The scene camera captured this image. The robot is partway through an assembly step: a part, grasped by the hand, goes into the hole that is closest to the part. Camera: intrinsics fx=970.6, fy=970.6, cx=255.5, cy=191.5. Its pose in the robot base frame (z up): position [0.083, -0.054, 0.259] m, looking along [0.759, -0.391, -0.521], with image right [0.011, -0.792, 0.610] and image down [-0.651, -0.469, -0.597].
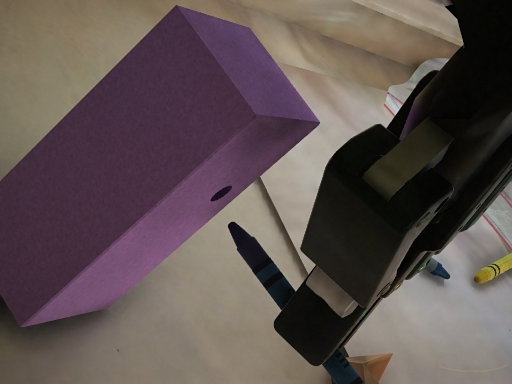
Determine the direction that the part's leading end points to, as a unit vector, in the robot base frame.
[0.63, 0.78, 0.02]

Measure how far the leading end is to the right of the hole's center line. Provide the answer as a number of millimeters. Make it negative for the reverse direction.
-3

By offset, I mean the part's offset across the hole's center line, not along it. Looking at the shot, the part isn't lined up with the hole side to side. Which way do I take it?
Right

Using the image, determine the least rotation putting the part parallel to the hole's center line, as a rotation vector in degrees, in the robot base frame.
[-1, 1, -5]

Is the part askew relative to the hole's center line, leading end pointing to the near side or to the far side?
Near side

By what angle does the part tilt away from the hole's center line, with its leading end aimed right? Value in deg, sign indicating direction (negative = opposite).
-2

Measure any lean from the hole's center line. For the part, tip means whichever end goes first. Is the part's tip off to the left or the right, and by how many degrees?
The left, 2°

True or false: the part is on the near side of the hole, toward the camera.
False

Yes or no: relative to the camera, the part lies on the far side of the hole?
Yes
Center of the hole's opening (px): (221,193)
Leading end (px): (229,222)
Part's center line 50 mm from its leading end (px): (315,337)
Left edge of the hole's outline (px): (210,201)
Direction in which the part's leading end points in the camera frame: [-0.60, -0.78, 0.17]
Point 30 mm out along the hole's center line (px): (270,263)
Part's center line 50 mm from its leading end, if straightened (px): (311,339)
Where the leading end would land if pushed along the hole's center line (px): (217,204)
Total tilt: 5°
